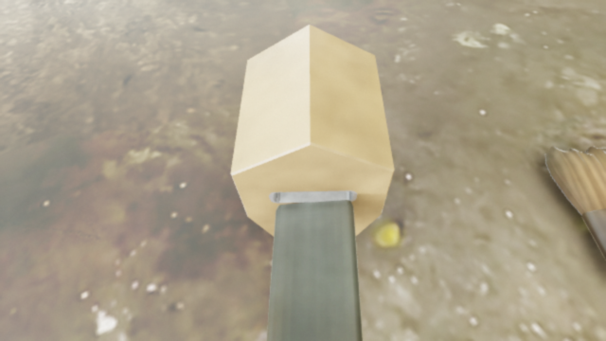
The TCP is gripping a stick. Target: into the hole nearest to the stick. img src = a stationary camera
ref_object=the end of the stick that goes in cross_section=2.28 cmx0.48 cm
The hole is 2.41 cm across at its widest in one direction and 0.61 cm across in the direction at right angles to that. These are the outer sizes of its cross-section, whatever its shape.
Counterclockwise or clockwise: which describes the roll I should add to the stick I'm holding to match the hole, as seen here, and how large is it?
Clockwise, 8°.
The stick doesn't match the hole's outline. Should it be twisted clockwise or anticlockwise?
clockwise
